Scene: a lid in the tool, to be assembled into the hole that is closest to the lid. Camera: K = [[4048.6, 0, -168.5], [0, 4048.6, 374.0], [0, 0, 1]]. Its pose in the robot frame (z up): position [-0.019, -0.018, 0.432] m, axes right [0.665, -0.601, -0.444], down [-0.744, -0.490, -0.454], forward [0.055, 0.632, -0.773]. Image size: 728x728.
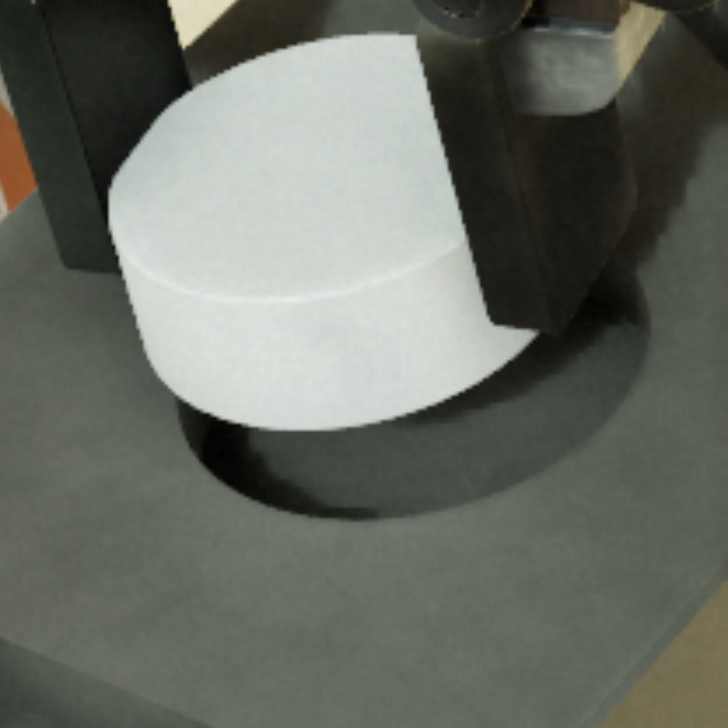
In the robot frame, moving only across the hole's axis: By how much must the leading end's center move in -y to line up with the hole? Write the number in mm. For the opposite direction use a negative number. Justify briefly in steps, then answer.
Move right ≈ 3.6 mm, along [0.82, -0.53, -0.20]
Move away from the camera ≈ -10.4 mm, along [0.46, 0.83, -0.31]
y: 3.6 × -0.53 + -10.4 × 0.83 = -10.5 mm
=> 10.5
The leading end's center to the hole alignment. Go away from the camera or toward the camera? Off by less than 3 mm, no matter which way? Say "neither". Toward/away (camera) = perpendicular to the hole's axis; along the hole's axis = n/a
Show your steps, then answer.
Leading end at (354, 290), hole at (409, 355)
Gap along the axis ≈ 1.6 mm
Pushed straight in, it lands at (358, 302)
Its miss has a component of 64.1 px away from the camera
Scale that way ≈ 6.18 px/mm
Offset = 64.1 / 6.18 = 10.4 mm
=> toward
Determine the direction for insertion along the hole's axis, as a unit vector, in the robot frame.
[-0.33, -0.16, -0.93]
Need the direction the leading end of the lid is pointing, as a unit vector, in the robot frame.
[-0.35, -0.18, -0.92]
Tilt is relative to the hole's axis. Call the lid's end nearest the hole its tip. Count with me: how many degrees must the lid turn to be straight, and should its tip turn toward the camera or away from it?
2 degrees, away from the camera.
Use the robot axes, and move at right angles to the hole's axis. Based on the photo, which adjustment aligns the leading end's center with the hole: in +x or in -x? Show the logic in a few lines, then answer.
Move right ≈ 3.6 mm, along [0.82, -0.53, -0.20]
Move away from the camera ≈ -10.4 mm, along [0.46, 0.83, -0.31]
x: 3.6 × 0.82 + -10.4 × 0.46 = -1.8 mm
=> -x
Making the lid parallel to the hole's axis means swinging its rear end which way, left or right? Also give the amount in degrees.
0°
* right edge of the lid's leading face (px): (567, 234)
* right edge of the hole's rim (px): (644, 291)
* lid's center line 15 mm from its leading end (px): (323, 174)
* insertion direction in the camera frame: [0.29, 0.75, 0.60]
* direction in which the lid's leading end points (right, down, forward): [0.28, 0.76, 0.58]
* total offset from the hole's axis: 11.0 mm
